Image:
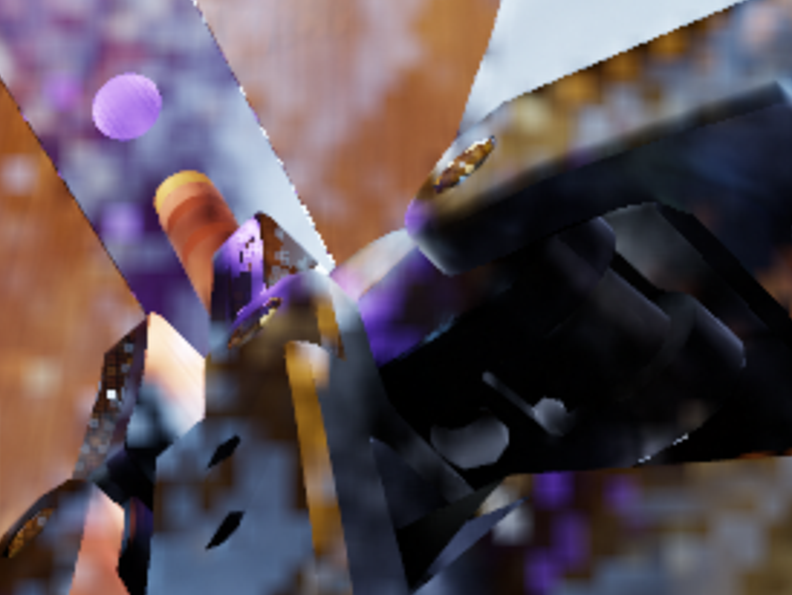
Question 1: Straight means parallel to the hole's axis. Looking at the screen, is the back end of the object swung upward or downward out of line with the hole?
downward
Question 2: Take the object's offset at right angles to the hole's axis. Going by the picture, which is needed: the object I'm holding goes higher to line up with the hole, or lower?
higher
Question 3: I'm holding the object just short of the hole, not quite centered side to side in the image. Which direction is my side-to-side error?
Rightward.
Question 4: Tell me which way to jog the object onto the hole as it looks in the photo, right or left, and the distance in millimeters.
Left, 4 millimeters
